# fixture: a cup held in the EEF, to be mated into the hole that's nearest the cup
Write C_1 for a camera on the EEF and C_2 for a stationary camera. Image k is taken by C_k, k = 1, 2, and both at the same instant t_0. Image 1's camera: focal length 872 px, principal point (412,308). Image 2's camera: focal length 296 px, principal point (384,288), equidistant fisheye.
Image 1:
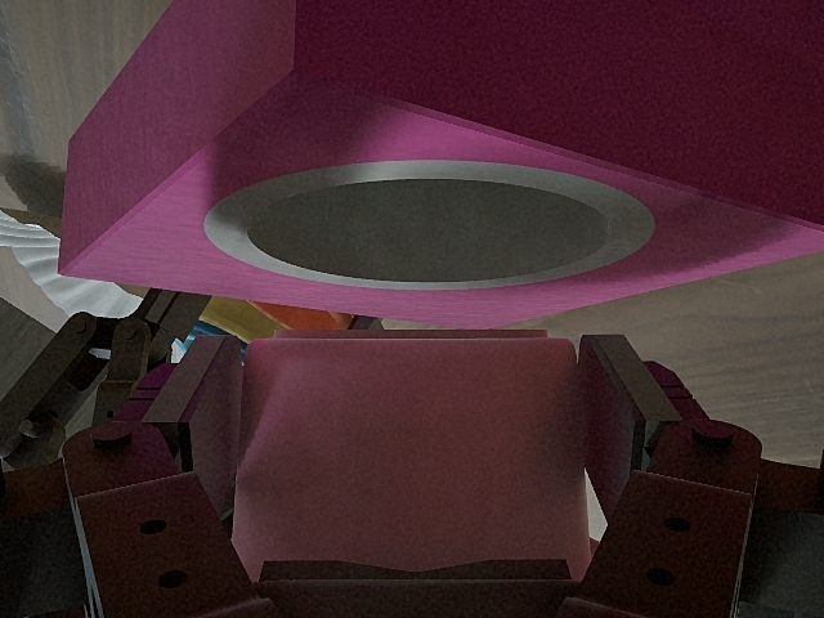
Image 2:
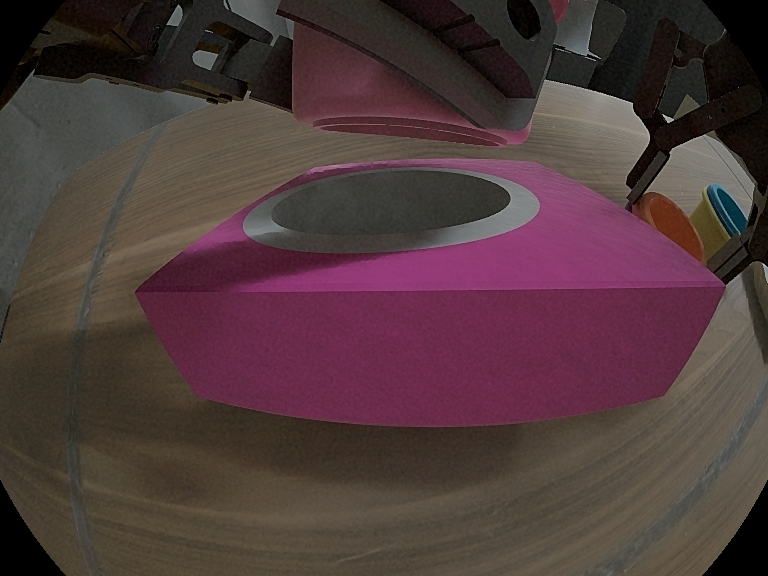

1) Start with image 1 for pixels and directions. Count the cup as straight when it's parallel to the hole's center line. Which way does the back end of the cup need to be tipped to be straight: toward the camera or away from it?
The back end needs to be tipped toward the camera.
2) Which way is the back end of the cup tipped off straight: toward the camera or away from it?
The back end is tipped away from the camera.
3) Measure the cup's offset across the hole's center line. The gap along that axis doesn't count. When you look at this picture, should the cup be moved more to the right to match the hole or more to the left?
right
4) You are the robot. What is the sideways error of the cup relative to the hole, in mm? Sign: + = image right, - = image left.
-3 mm
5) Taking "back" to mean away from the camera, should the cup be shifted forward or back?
forward
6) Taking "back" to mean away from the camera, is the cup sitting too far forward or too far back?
too far back
